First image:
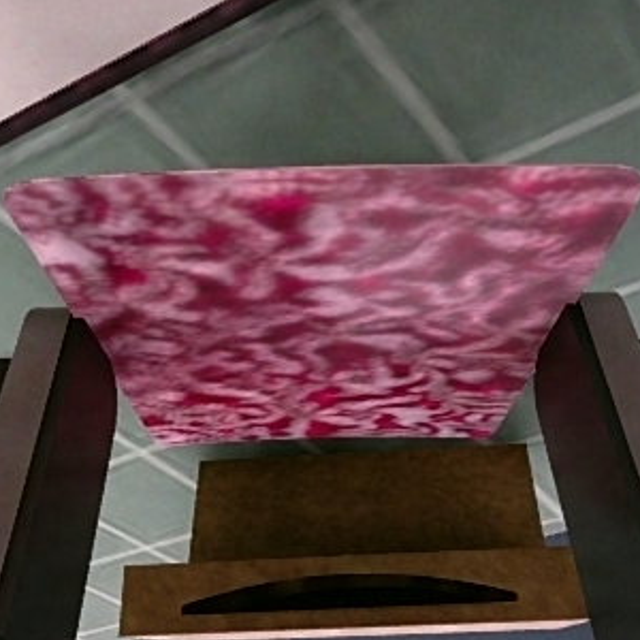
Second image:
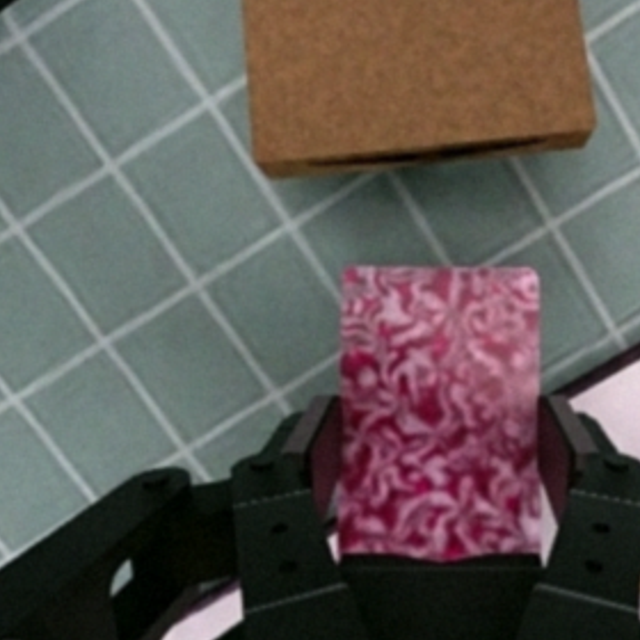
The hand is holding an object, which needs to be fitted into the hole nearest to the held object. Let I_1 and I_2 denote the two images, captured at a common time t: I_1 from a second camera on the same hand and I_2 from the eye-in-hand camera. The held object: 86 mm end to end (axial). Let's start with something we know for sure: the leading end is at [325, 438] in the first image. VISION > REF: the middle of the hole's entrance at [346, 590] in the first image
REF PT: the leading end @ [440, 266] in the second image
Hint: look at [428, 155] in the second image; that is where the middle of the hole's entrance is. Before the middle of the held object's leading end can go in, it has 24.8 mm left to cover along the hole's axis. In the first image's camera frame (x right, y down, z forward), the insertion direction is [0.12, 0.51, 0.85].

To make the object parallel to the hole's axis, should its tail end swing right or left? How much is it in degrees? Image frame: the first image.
6.4° left
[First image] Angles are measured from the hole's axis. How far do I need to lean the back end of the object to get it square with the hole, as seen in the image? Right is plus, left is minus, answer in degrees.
-6.4°
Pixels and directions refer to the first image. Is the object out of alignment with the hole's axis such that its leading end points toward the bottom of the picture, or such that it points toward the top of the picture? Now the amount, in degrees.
2.2° down
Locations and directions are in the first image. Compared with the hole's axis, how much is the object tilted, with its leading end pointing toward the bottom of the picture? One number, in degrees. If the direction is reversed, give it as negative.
2.2
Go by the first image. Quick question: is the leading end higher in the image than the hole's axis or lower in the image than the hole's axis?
higher
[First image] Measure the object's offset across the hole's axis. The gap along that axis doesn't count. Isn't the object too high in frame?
Yes
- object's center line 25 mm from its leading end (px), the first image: [325, 393]
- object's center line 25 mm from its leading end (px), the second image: [440, 353]
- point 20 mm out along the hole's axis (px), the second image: [436, 231]
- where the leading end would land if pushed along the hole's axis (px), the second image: [431, 184]
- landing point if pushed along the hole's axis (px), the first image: [339, 467]
